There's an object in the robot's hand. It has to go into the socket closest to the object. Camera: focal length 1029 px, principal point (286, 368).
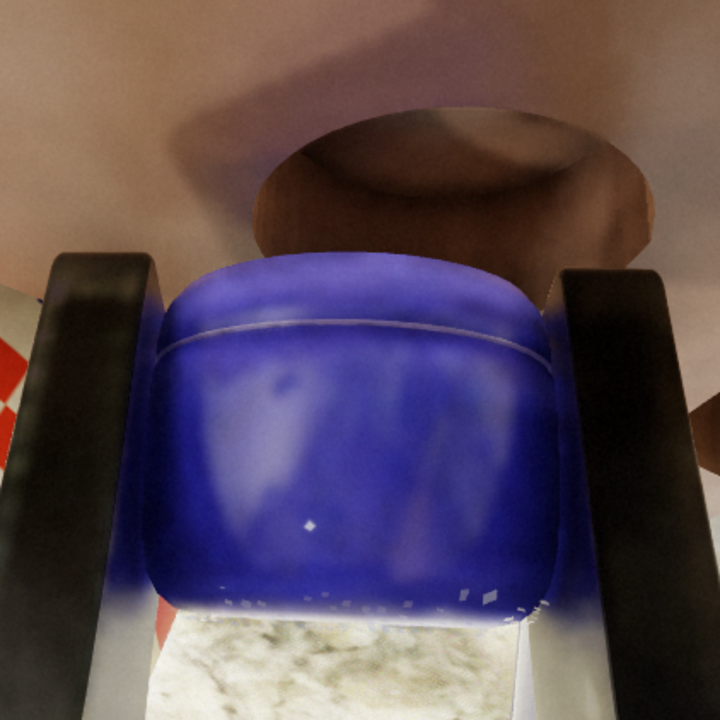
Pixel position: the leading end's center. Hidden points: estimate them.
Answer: (352, 313)
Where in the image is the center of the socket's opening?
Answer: (448, 234)
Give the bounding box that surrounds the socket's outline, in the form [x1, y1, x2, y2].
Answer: [251, 106, 654, 323]
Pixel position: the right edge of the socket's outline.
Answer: (652, 236)
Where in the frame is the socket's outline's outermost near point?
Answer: (461, 106)
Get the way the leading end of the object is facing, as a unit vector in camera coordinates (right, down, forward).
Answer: [0.04, -0.97, 0.25]
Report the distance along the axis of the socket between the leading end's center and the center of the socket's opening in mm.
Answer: 8 mm
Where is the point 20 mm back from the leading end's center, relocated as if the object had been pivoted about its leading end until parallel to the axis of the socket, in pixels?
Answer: (340, 568)
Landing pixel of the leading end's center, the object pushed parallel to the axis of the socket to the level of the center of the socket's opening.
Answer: (356, 221)
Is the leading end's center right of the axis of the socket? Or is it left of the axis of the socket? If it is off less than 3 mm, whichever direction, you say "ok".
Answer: left
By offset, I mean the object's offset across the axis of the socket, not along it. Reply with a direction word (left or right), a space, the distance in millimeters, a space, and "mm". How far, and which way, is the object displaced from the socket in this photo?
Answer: left 7 mm
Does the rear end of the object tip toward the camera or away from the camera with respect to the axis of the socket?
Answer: away
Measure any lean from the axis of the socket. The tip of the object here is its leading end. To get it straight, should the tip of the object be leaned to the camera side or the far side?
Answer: Lean it 10.2° to the far side.
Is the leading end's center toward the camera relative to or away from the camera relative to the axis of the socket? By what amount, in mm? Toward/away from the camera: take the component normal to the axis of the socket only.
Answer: toward, 2 mm
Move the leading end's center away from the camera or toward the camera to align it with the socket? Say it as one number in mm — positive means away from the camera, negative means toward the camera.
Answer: 2
